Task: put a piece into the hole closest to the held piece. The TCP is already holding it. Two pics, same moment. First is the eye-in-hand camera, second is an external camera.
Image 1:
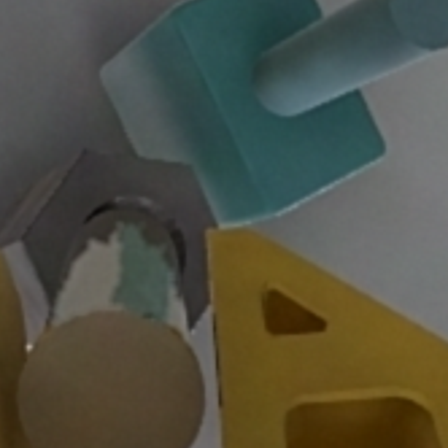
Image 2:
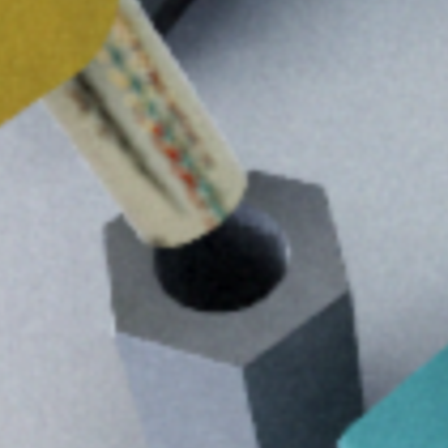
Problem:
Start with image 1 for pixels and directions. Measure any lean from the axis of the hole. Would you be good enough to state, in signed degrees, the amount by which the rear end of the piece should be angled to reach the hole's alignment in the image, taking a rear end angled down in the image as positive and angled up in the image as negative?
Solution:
-13°

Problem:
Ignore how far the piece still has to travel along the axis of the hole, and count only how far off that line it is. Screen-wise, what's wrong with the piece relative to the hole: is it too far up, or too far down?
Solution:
It's too far down on the screen.

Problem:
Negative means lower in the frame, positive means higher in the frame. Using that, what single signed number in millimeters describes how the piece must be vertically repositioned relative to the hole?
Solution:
+0.8 mm

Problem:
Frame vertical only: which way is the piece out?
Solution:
Toward the bottom

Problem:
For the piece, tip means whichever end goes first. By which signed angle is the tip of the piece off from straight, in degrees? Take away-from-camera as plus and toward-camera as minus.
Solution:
+21°

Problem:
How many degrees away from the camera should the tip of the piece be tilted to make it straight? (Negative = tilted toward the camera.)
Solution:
-21°

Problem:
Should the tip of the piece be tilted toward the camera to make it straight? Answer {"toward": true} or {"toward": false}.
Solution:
{"toward": true}

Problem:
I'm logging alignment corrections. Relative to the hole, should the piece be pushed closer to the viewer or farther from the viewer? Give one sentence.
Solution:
It should be pushed farther from the viewer.
